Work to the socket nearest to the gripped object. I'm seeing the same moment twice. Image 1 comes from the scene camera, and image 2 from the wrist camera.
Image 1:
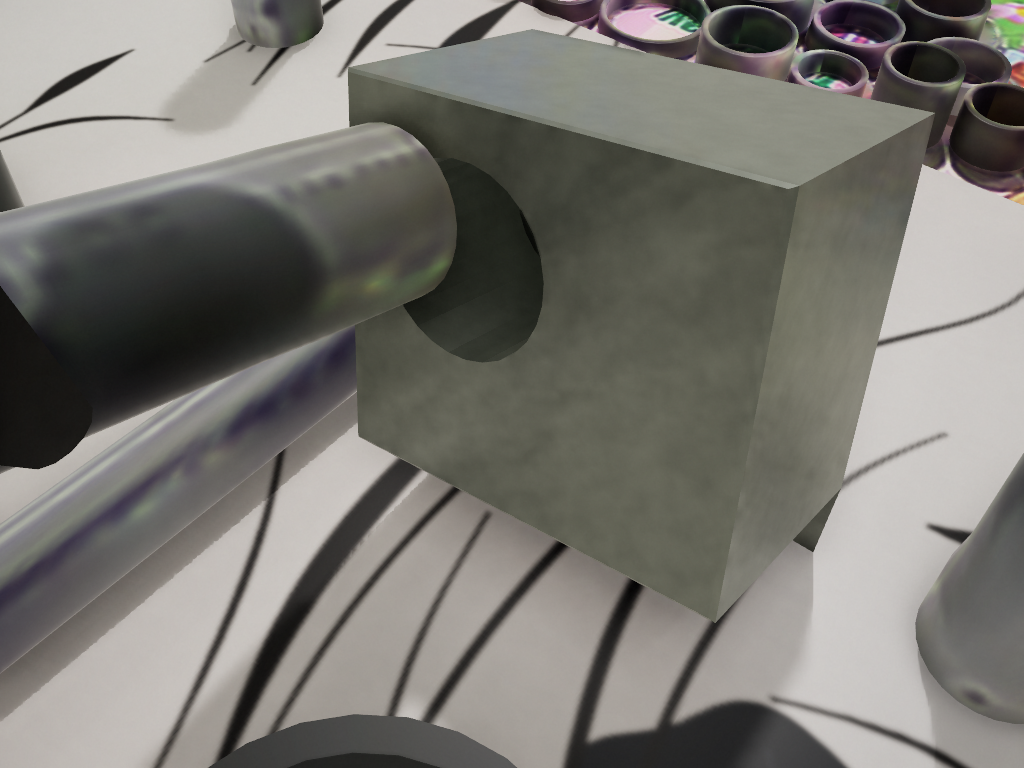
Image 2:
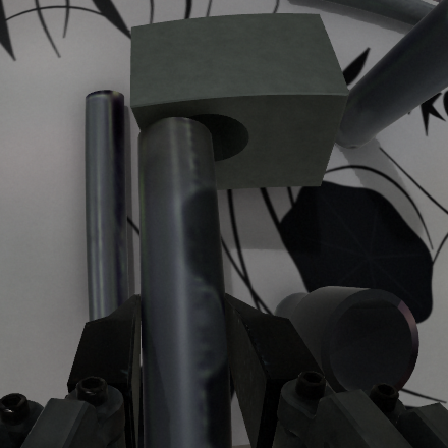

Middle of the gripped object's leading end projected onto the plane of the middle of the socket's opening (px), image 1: [403, 207]

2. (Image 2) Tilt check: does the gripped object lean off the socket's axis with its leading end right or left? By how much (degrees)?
0 degrees
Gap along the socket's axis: 3 mm
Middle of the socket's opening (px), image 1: [459, 263]
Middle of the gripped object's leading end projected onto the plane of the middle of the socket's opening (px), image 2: [174, 134]

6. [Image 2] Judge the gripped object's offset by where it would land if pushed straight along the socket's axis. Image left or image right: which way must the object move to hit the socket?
Image right

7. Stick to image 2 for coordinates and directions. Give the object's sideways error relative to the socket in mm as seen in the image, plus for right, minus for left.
-12 mm
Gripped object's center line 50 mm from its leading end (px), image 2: [181, 267]
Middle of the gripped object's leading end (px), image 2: [174, 139]

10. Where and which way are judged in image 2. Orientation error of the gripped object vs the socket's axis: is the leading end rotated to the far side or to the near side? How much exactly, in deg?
Far side, 1 degree

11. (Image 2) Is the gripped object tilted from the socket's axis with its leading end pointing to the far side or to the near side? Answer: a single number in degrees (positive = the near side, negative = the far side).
-1
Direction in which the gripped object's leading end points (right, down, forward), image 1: [0.61, -0.35, 0.71]
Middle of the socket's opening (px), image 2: [207, 139]
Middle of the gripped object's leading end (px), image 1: [390, 212]
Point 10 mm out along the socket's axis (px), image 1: [412, 283]
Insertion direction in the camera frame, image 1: [0.62, -0.36, 0.69]
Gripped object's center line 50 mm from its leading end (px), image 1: [84, 313]

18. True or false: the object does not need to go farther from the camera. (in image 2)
False

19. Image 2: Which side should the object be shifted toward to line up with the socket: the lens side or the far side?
the far side
